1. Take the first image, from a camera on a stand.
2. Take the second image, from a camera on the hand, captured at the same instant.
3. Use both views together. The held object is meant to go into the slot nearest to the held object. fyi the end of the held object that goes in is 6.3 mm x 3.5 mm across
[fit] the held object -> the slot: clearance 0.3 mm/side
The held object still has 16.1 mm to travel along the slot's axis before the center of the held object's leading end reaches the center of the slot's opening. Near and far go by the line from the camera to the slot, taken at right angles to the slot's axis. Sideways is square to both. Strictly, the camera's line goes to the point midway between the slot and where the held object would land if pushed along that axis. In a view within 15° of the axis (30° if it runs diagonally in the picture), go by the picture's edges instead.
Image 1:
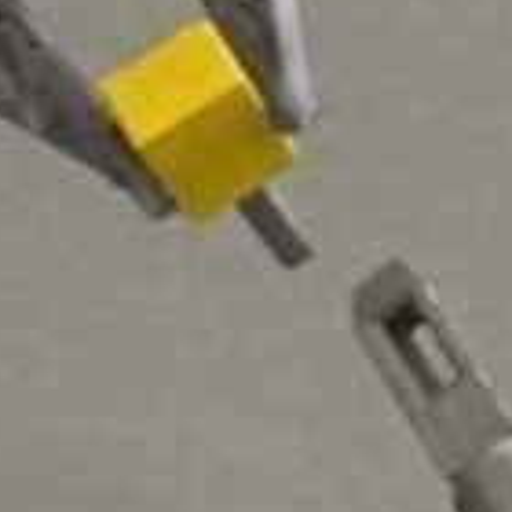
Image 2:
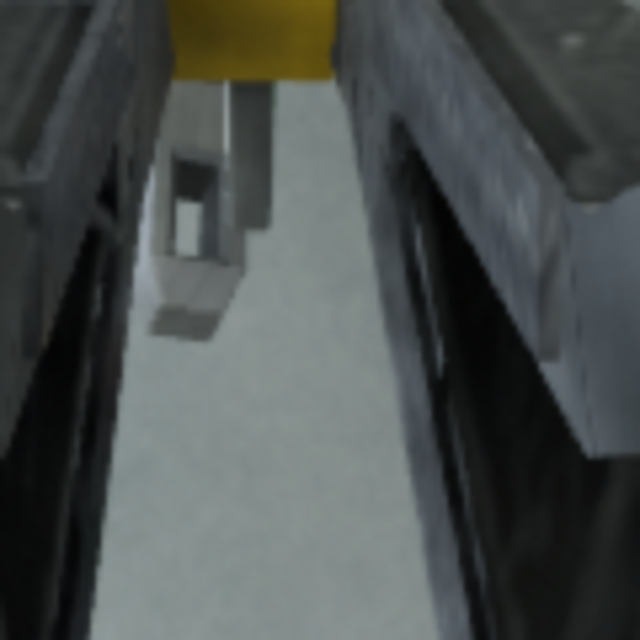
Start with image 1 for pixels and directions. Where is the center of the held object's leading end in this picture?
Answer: [293, 249]
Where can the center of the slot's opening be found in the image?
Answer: [414, 348]
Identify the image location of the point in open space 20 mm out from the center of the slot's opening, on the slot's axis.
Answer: [324, 318]
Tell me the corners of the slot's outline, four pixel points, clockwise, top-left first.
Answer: [371, 321], [407, 294], [457, 375], [422, 403]
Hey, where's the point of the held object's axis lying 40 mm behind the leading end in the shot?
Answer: [191, 111]
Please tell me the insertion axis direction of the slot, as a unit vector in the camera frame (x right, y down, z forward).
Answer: [0.42, 0.14, 0.90]
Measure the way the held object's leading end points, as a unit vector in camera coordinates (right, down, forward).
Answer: [0.20, 0.31, 0.93]
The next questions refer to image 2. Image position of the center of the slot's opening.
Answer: [200, 203]
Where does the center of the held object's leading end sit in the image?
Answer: [249, 211]
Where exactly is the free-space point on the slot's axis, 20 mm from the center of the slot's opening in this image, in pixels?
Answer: [260, 88]
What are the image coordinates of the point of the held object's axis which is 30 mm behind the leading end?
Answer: [251, 2]
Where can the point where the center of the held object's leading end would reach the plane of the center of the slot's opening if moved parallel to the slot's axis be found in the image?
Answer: [199, 300]
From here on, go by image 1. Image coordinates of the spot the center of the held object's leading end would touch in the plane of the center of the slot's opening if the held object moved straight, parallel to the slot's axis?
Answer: [366, 274]
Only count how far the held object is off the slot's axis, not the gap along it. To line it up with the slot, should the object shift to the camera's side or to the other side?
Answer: the camera's side
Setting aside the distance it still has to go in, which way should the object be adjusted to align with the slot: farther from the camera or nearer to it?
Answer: Nearer
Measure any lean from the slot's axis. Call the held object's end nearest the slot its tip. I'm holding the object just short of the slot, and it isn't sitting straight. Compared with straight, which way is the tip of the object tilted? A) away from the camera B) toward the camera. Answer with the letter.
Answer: A
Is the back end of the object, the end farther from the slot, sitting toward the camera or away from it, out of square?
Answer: Toward the camera
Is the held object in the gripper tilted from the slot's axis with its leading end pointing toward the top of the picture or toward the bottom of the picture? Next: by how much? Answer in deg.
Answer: down, 13°
